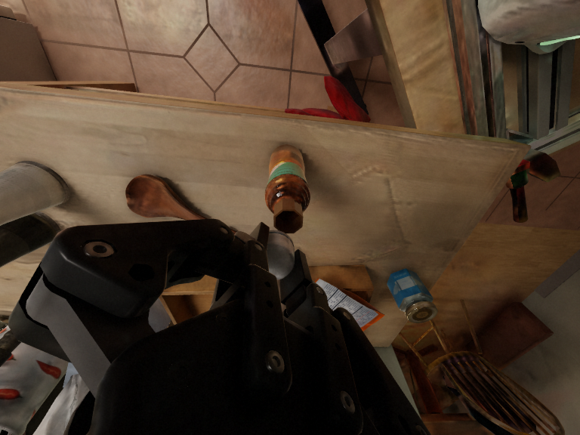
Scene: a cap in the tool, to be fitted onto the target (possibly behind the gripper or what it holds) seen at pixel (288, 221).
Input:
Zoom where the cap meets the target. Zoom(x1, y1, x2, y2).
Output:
zoom(220, 190, 330, 300)
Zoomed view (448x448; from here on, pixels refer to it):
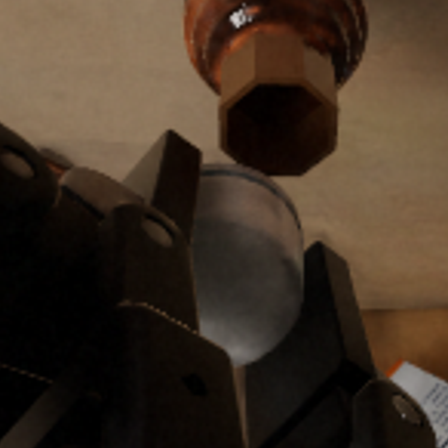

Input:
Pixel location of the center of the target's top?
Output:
[278, 129]

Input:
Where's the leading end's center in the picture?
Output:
[220, 238]

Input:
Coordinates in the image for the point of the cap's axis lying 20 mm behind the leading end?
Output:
[217, 297]

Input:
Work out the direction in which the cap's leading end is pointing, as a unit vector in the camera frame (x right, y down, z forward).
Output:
[-0.05, -0.33, 0.94]

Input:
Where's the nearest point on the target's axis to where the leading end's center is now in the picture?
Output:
[279, 188]

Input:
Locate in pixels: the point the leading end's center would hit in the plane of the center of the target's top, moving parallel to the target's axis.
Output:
[223, 176]

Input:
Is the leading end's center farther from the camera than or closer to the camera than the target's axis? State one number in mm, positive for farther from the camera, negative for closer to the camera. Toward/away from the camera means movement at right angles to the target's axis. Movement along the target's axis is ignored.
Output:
11

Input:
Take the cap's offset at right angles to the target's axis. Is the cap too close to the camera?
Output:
No.

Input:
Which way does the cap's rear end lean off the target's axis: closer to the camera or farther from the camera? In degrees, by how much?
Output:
closer, 13.9°
